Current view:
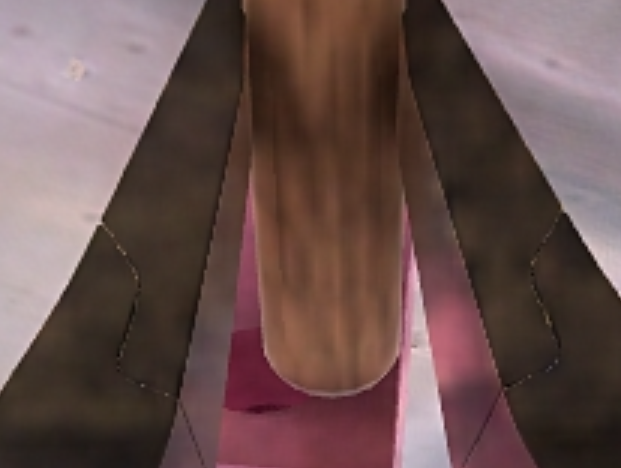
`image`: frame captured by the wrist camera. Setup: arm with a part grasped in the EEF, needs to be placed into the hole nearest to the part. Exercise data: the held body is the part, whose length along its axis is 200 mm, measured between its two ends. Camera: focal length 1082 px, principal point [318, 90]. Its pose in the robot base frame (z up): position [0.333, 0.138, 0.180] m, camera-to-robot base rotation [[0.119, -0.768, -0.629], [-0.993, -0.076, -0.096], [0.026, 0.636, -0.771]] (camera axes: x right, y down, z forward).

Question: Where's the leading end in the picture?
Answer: [332, 362]
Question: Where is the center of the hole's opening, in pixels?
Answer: [260, 368]
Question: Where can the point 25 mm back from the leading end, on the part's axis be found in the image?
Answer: [329, 268]
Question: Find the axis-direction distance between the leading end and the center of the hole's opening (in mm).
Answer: 2.5
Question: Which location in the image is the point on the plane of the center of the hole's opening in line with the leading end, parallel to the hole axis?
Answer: [332, 372]
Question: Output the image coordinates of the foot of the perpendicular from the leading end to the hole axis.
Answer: [259, 359]
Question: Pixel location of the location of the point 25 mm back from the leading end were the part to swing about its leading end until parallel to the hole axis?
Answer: [326, 258]
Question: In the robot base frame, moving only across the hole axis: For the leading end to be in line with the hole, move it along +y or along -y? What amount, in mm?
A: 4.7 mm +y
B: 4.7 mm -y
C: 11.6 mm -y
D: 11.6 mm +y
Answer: D
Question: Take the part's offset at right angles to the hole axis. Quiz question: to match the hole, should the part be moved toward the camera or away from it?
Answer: Away from it
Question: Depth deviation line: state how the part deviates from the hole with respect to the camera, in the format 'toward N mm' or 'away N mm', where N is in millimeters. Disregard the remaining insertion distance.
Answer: toward 2.1 mm
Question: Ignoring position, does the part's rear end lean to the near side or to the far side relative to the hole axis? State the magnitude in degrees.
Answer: 5° to the near side
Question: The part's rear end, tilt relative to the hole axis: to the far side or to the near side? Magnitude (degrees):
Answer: 5° to the near side
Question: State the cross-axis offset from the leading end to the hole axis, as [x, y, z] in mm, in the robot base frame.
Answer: [-1.9, 11.6, -1.3]
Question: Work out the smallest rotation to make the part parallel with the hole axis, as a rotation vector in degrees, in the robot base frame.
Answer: [-1, 4, 1]
